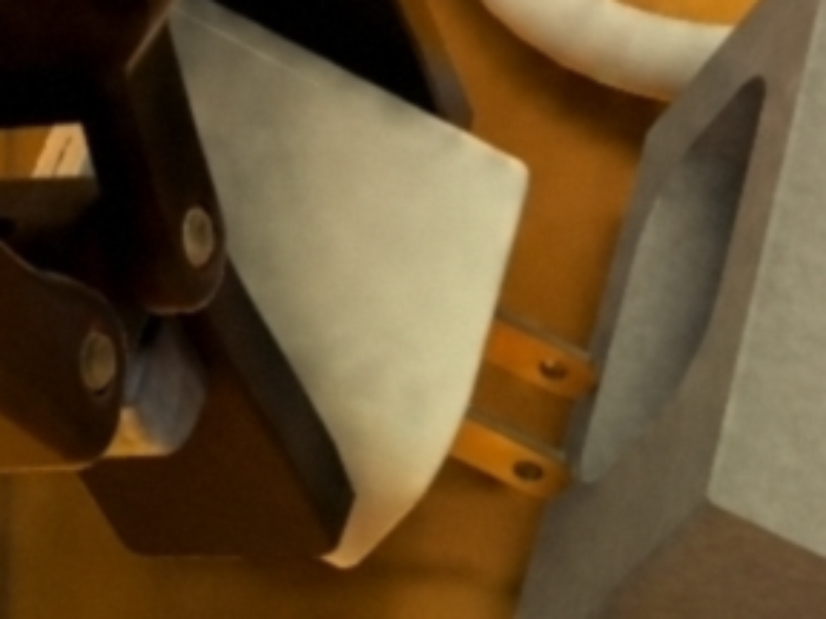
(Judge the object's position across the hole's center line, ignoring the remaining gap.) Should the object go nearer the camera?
Yes
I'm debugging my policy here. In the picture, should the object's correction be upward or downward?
Upward
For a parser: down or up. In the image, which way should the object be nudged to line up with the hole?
up
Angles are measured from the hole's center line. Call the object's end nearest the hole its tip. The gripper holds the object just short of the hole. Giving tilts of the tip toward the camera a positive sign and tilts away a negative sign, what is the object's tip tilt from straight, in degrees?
-3°
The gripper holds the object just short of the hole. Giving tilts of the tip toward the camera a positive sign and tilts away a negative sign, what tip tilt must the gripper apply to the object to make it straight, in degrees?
+3°
